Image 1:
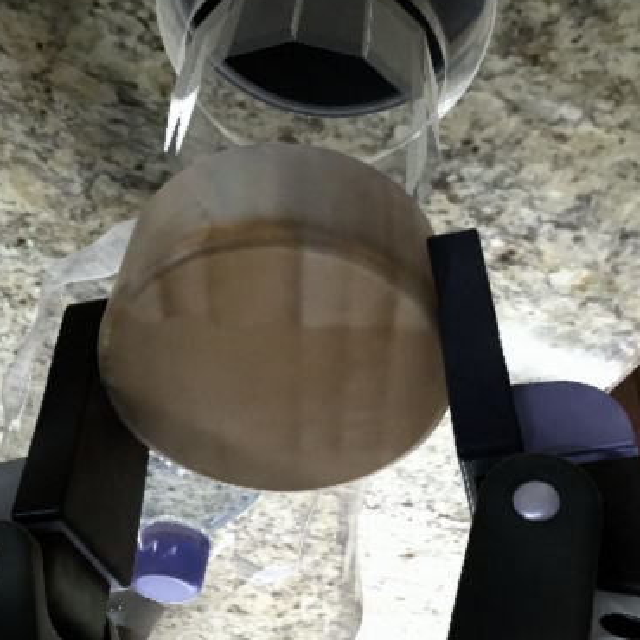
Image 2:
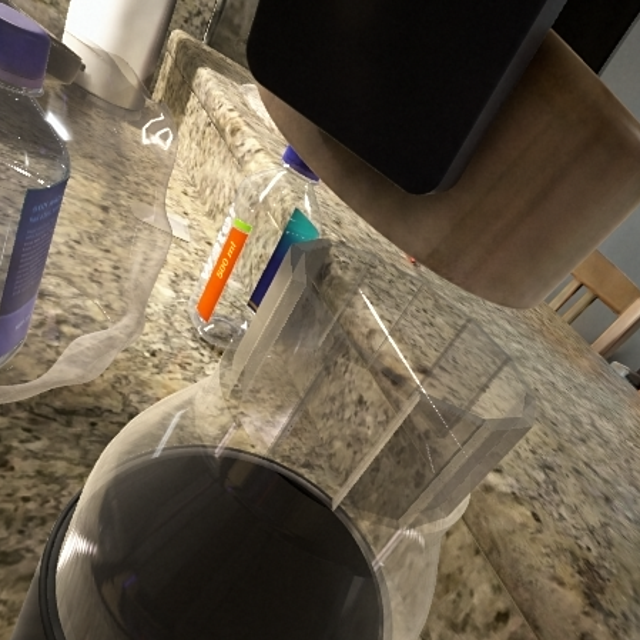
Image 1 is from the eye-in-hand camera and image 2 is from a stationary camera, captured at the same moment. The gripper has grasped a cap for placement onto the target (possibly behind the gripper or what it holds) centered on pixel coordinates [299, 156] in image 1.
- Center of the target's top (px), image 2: (421, 325)

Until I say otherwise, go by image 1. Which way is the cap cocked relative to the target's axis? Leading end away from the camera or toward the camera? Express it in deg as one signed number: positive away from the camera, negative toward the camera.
7

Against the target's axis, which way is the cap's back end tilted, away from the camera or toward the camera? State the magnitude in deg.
Toward, 7°
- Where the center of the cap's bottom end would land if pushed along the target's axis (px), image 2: (364, 268)
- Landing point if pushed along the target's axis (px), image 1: (293, 223)
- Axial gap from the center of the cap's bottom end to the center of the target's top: 14 mm

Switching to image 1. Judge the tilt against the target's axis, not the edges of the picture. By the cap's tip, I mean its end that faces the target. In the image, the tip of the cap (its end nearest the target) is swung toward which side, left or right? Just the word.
left

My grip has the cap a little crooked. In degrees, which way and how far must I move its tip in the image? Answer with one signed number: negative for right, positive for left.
-2°
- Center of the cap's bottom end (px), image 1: (284, 280)
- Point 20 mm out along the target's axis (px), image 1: (286, 240)
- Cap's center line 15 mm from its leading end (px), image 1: (279, 344)
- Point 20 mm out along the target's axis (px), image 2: (507, 205)
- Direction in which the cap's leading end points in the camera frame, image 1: [0.04, -0.62, 0.78]

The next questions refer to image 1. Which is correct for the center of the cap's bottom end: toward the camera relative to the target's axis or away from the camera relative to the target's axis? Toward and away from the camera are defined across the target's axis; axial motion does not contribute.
Away

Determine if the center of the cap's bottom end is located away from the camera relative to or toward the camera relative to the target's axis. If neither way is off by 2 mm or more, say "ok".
Away
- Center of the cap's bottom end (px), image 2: (413, 188)
